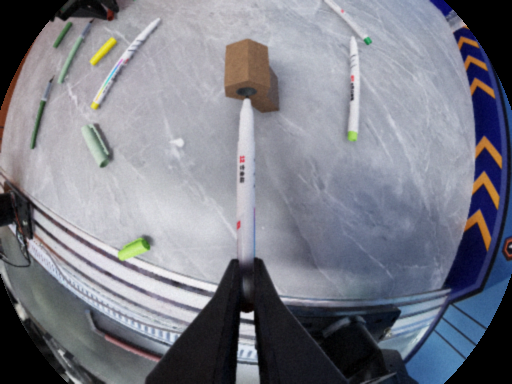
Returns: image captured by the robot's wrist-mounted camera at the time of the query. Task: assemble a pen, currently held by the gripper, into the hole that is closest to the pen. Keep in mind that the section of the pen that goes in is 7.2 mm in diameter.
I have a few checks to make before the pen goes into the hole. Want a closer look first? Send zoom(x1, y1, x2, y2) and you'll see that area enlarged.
zoom(190, 50, 290, 150)
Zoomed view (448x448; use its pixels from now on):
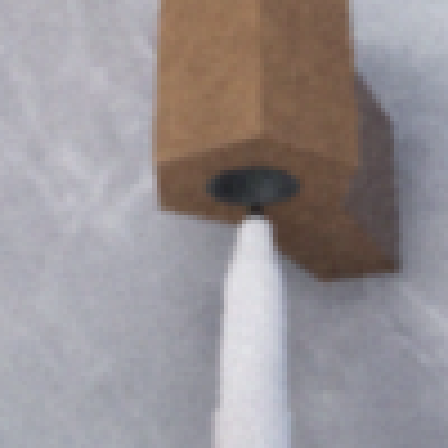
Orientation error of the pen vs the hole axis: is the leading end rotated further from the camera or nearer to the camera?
Further
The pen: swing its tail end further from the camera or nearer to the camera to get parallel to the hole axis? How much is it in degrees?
Further, 11°
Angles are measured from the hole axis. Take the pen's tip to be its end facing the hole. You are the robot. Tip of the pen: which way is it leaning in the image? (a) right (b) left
a
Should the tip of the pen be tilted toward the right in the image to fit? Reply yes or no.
no
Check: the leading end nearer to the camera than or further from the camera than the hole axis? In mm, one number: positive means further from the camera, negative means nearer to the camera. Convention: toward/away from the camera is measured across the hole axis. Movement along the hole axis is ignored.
2.8
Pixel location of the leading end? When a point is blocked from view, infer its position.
(256, 203)
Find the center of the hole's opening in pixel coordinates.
(253, 187)
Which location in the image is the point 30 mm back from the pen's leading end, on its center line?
(252, 390)
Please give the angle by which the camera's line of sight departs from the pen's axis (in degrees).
55°
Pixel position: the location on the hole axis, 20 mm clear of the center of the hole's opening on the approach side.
(255, 317)
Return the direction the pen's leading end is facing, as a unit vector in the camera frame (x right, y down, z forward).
[0.00, -1.00, 0.10]
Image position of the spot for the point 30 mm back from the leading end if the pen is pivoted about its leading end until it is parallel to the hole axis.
(259, 402)
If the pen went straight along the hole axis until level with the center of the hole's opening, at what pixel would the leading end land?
(256, 195)
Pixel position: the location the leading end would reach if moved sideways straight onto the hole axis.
(253, 196)
